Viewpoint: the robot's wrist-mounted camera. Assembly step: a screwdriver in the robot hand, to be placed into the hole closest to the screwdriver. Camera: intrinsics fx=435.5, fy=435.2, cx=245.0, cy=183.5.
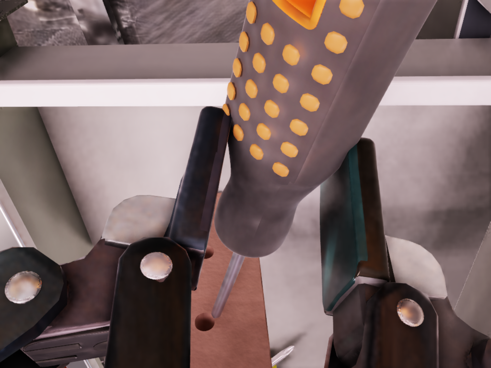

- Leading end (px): [214, 316]
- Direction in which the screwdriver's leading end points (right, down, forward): [-0.20, 0.62, 0.76]
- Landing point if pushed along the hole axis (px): [215, 328]
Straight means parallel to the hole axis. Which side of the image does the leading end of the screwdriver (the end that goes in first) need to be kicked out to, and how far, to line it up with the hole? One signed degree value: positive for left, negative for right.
-10°
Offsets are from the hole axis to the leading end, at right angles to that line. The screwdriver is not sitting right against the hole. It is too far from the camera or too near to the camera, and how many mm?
Too near to the camera, by 4.0 mm.
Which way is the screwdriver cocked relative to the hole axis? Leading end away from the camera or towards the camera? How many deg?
Away, 13°
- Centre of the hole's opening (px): [204, 321]
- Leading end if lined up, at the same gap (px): [203, 310]
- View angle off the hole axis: 33°
